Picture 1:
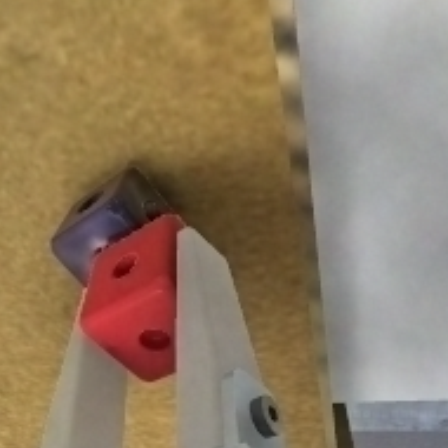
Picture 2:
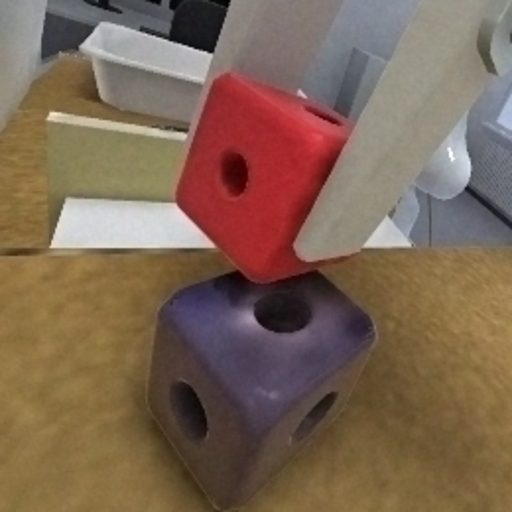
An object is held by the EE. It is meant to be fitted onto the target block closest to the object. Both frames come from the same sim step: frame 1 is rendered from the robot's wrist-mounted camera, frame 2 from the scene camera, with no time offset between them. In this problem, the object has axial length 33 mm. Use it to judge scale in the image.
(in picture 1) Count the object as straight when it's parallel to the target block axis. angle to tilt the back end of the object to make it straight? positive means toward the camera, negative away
+5°
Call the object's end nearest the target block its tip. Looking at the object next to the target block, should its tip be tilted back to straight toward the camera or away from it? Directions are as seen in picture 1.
Its tip should be tilted back away from the camera.
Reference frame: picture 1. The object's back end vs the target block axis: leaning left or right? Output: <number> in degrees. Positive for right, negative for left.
7
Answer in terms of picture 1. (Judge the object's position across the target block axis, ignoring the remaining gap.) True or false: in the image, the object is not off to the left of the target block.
True
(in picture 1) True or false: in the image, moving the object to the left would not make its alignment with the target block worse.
True
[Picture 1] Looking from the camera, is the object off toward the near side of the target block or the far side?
Near side
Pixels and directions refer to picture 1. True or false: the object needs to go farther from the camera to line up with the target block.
True
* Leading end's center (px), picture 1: [162, 263]
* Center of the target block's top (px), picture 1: [108, 261]
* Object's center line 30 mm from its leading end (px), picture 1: [155, 332]
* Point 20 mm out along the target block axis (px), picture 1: [93, 296]
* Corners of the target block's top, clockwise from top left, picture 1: [44, 248], [113, 203], [173, 274], [104, 311]
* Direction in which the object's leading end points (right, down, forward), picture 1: [0.11, -0.66, 0.75]
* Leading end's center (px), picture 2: [271, 235]
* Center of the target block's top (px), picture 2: [284, 309]
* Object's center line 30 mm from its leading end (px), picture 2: [317, 128]
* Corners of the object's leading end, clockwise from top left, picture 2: [167, 203], [282, 201], [355, 262], [252, 291]
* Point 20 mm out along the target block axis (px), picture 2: [310, 235]
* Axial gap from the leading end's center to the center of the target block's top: 4.7 mm
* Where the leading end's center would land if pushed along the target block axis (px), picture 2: [266, 250]
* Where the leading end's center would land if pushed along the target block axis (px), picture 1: [164, 255]
